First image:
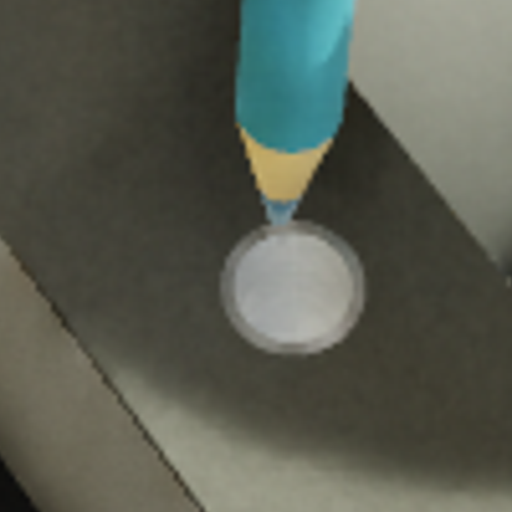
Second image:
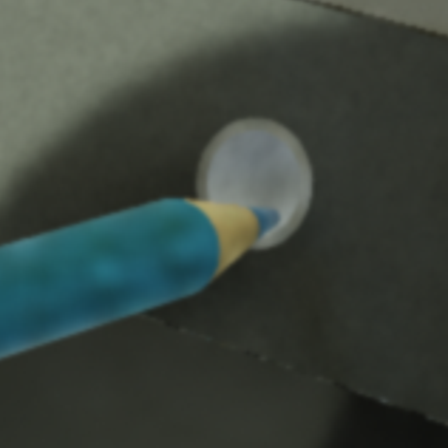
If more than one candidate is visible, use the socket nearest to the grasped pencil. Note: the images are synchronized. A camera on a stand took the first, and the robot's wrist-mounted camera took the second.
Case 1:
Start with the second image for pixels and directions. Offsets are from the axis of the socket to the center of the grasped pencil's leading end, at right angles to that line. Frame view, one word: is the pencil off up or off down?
down
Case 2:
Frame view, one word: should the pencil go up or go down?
up
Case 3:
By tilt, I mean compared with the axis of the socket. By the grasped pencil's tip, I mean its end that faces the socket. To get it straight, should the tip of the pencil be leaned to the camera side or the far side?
Lean it 3° to the camera side.
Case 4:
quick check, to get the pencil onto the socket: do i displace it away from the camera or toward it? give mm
away from the camera, 3.2 mm
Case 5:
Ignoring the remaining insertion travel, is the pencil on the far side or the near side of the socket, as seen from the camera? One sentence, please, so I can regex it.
It is on the near side.
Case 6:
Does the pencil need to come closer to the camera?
No.
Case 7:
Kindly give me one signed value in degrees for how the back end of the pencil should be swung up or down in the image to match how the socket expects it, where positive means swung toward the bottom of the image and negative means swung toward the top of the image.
-8°
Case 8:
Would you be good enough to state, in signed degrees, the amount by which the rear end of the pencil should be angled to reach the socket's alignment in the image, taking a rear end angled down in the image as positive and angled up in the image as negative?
-8°
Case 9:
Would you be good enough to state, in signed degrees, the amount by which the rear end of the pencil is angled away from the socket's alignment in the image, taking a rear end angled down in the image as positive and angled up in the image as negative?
+8°
